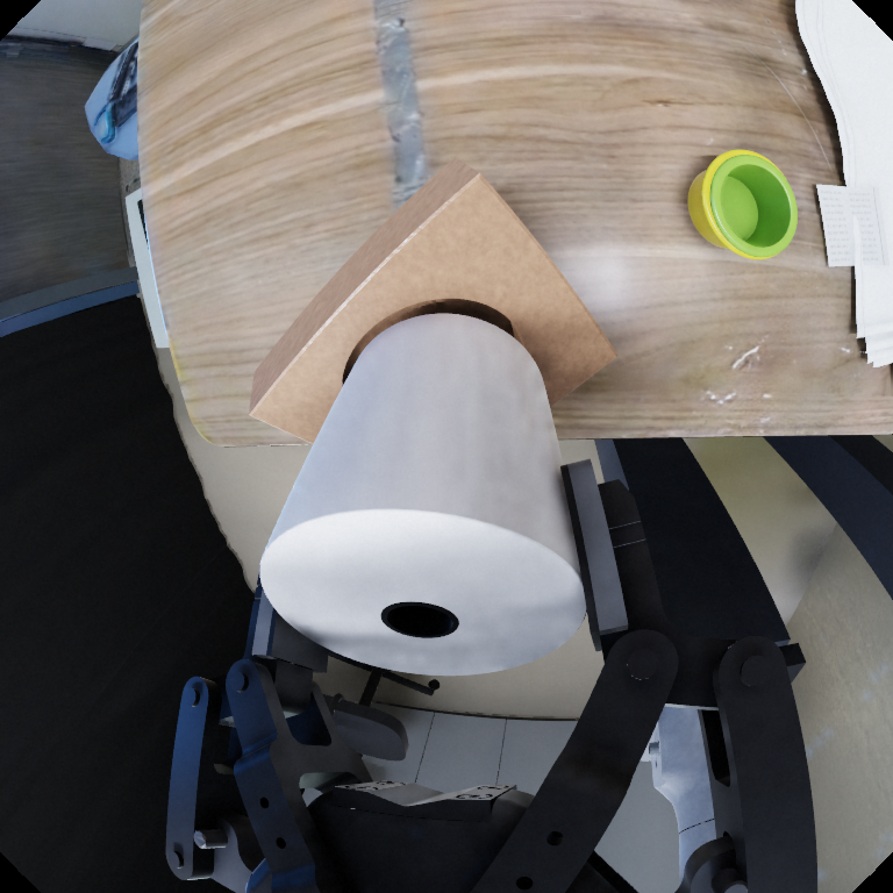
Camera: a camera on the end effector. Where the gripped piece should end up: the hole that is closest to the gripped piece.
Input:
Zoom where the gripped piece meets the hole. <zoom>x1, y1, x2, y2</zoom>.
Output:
<zoom>190, 220, 740, 770</zoom>
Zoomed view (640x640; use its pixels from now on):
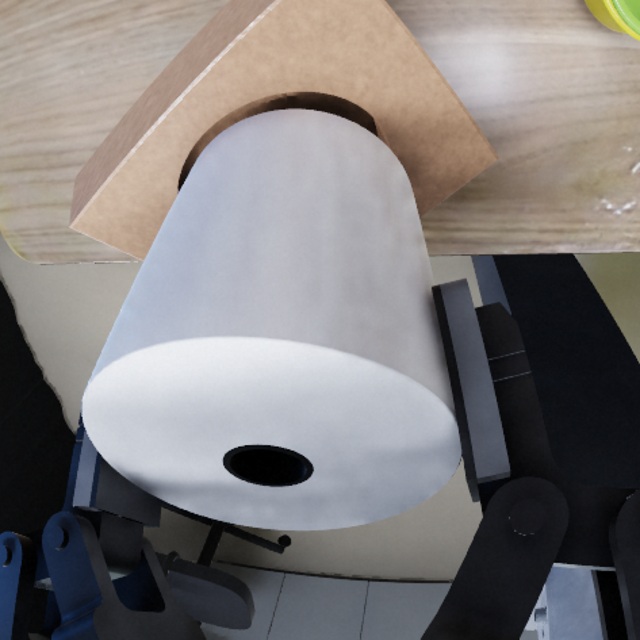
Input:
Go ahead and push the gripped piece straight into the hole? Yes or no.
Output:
No. Swing the gripped piece's rear end 14.5° to the right and 15.8° away from the viewer, pivoting on its leading end. Then slide it straight in.
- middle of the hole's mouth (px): (288, 188)
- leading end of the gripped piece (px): (298, 218)
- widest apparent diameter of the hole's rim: 220 px
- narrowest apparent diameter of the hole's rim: 163 px
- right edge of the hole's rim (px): (391, 153)
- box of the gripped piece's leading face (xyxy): [185, 108, 414, 302]
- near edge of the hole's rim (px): (256, 100)
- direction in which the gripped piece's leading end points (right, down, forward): [0.07, -0.62, 0.78]
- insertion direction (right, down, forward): [-0.25, -0.74, 0.62]
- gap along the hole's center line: 13.5 mm
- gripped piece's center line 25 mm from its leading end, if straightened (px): (321, 281)
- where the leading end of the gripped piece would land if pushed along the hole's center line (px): (288, 189)
